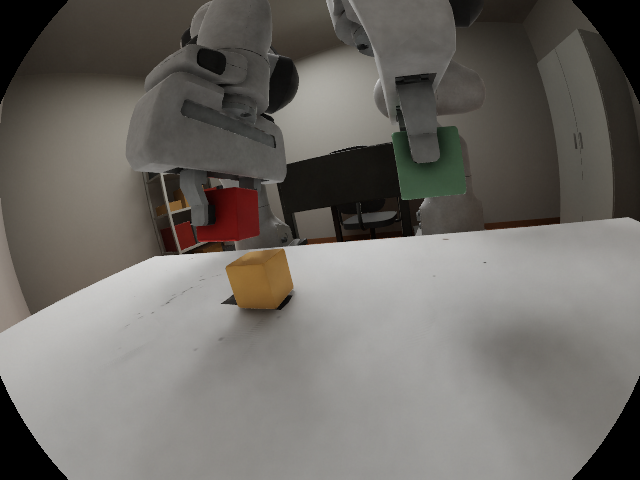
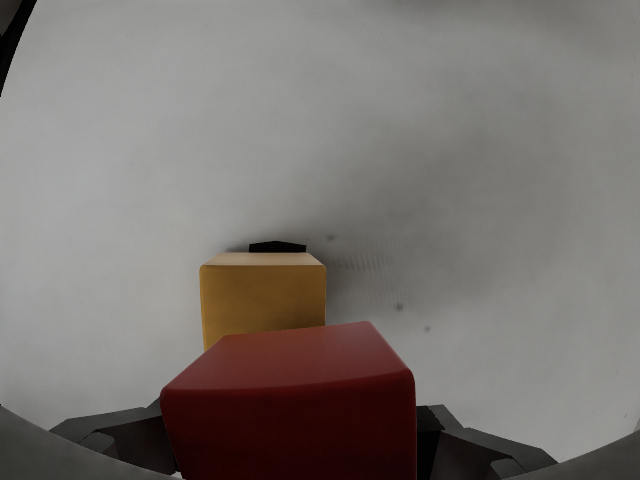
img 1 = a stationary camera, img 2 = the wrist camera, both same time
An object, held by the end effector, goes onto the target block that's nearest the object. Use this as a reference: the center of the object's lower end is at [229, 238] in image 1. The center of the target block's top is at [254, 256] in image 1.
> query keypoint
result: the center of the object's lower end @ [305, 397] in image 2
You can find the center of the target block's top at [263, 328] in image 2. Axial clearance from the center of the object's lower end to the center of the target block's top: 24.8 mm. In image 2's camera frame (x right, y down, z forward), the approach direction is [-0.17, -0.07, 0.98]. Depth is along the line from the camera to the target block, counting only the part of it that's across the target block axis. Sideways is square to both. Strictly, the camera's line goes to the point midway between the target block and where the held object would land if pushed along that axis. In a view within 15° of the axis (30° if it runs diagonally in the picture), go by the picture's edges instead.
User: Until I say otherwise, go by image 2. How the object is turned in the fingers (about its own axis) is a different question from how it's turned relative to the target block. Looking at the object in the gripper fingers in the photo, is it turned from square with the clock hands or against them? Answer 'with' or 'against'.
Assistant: against
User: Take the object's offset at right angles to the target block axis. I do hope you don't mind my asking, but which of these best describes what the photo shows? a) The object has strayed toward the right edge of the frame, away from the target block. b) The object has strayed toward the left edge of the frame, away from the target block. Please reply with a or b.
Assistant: a
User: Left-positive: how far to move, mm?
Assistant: 10.7 mm
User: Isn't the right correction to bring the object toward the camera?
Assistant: Yes
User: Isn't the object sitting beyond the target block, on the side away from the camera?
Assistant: Yes
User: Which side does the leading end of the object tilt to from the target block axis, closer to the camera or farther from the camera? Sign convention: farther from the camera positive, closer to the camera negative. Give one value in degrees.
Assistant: 7
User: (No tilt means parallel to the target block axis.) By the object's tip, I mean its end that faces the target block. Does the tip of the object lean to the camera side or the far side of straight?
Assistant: It leans to the far side, by 7°.
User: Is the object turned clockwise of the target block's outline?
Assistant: No.
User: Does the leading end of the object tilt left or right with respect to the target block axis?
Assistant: right
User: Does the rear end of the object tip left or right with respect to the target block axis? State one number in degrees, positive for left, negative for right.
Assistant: 8
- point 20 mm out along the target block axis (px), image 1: [249, 238]
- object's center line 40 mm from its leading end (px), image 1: [227, 197]
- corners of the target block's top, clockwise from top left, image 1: [223, 266], [248, 251], [284, 247], [263, 263]
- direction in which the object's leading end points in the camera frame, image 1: [0.04, 0.99, 0.12]
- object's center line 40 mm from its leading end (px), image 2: [298, 474]
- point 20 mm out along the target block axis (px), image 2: [263, 349]
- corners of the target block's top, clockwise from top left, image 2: [198, 265], [327, 265], [324, 381], [206, 383]
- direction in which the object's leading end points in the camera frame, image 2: [-0.01, 0.04, 1.00]
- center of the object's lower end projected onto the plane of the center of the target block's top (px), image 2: [297, 365]
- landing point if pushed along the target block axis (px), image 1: [236, 262]
